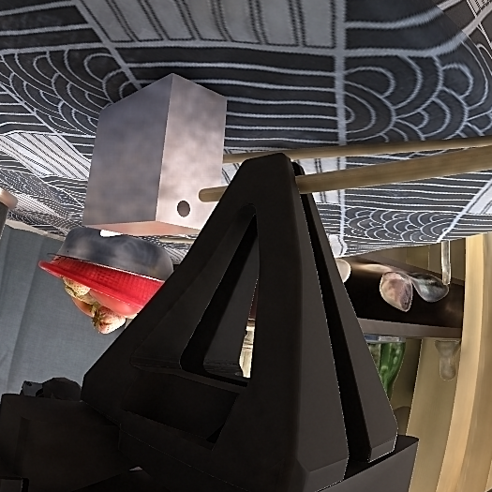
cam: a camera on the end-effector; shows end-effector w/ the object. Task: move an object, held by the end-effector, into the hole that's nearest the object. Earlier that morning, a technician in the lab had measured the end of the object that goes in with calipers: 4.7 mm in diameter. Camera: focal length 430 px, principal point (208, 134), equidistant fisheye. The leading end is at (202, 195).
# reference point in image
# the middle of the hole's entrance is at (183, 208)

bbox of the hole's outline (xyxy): [176, 200, 190, 217]
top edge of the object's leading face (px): (201, 188)
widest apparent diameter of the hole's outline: 17 px
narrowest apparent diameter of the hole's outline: 13 px
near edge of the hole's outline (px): (176, 209)
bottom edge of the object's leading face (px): (203, 202)
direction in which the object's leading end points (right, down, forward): [-0.68, 0.17, 0.72]
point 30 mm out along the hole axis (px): (251, 200)
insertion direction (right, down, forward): [-0.66, 0.20, 0.72]
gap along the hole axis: 8 mm
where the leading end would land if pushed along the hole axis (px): (187, 197)
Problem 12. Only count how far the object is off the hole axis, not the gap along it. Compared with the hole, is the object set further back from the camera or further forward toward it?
Further back
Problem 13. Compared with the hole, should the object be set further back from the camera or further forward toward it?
Further forward
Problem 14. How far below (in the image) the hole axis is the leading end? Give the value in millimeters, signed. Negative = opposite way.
-3
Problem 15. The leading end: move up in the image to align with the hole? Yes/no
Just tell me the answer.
no
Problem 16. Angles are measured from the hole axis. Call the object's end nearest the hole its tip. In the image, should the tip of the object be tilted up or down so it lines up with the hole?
down
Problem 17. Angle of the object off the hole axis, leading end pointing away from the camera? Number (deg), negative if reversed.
-1
